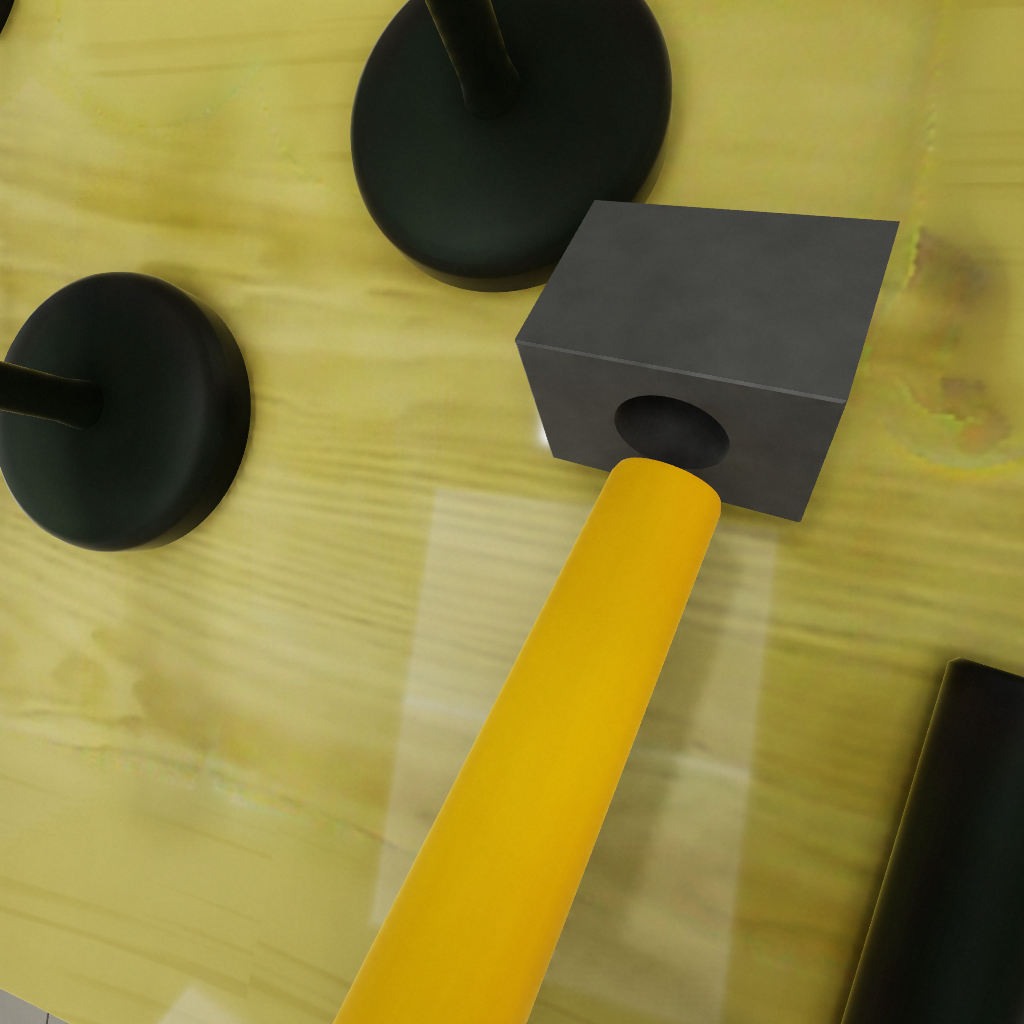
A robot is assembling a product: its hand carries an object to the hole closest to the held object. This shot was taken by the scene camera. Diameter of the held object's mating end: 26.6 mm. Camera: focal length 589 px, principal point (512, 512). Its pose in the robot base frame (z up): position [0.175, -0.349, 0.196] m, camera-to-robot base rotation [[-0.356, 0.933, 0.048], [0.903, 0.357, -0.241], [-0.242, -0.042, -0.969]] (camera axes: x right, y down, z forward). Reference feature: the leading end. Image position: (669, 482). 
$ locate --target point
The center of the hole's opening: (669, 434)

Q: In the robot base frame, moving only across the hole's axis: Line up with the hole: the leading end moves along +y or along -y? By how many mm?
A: -y, 4 mm
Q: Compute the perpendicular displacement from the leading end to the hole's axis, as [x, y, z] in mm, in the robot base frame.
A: [2.0, -4.1, -4.6]
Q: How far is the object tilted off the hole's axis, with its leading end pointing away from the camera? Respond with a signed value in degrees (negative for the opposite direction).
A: -8
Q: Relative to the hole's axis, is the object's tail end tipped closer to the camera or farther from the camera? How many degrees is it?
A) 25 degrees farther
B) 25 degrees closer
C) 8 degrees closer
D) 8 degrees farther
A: D
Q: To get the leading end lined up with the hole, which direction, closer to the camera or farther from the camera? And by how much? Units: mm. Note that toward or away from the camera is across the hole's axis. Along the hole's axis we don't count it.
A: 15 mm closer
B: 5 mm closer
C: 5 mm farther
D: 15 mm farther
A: C
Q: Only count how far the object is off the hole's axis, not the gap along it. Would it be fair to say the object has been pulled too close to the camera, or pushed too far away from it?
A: pulled
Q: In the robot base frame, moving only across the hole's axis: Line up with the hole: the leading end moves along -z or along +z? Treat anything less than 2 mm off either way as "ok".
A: -z
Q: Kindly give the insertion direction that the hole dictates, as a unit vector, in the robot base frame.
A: [-0.92, 0.00, -0.40]
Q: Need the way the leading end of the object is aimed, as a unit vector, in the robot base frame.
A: [-0.96, 0.03, -0.27]
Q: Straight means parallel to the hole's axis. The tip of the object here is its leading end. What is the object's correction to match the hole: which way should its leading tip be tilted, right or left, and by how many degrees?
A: Left, 2 degrees
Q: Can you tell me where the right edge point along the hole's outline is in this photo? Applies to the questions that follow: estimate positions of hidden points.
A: (727, 455)
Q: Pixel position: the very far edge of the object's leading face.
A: (662, 498)
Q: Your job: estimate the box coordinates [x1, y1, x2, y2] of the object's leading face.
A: [618, 453, 723, 508]
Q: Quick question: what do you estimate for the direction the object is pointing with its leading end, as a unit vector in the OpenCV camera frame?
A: [0.44, -0.88, 0.20]
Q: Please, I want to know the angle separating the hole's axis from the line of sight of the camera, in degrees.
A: 57 degrees
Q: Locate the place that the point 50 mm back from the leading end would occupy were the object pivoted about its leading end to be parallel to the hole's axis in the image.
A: (581, 700)
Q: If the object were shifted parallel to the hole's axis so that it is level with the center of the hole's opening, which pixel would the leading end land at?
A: (690, 428)
